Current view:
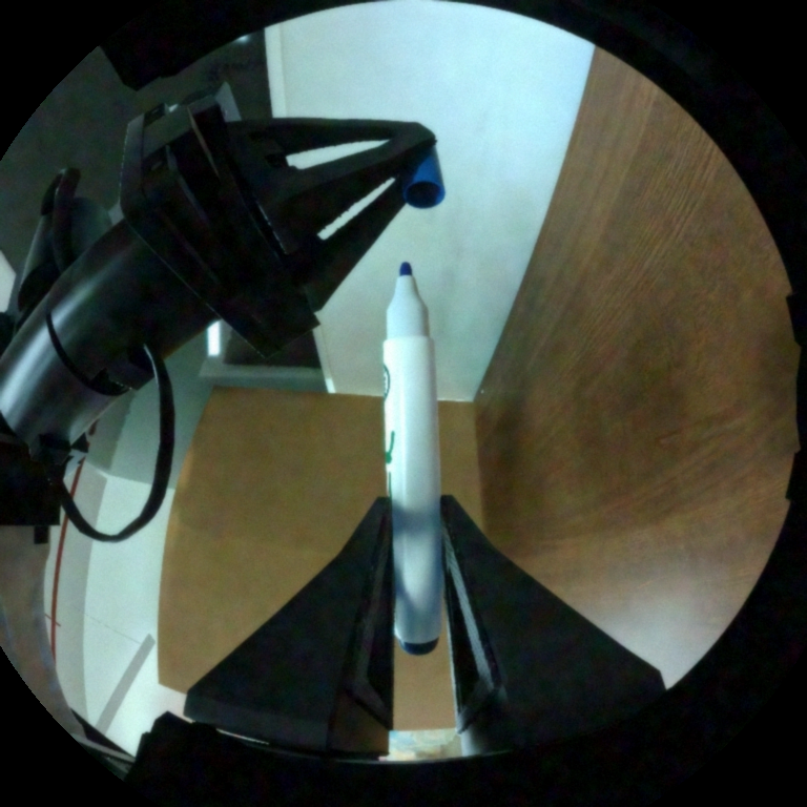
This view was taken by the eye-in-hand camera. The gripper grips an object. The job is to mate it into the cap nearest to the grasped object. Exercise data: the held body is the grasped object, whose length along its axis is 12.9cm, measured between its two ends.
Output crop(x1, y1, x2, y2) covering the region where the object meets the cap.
crop(300, 120, 520, 340)
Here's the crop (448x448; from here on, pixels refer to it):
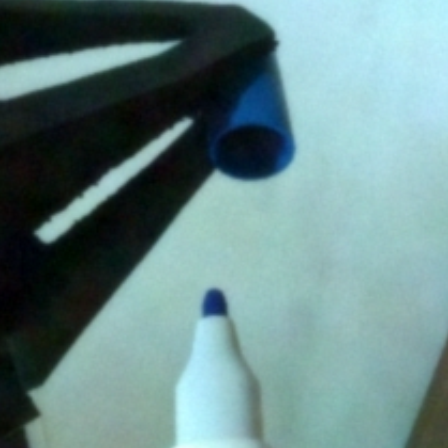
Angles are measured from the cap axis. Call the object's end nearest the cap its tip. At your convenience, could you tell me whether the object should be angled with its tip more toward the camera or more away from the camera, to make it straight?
Away
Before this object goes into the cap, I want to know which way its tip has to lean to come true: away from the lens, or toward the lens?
Away from the lens
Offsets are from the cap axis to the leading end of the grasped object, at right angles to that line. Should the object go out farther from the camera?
No
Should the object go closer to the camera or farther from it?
Closer
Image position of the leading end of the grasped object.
(214, 288)
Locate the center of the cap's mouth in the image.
(252, 152)
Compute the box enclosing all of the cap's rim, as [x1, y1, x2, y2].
[213, 124, 290, 177]
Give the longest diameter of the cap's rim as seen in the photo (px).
76 px
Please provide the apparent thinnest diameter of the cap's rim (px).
53 px
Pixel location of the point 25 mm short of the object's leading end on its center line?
(220, 435)
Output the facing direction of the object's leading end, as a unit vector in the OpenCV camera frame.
[-0.03, -1.00, 0.07]
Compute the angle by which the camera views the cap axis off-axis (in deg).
42.0 degrees
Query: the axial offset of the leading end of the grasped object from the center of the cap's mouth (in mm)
28.3 mm
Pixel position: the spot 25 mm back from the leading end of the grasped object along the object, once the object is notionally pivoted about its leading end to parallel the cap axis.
(220, 427)
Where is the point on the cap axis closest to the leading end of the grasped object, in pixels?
(264, 270)
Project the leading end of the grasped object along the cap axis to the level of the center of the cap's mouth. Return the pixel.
(208, 170)
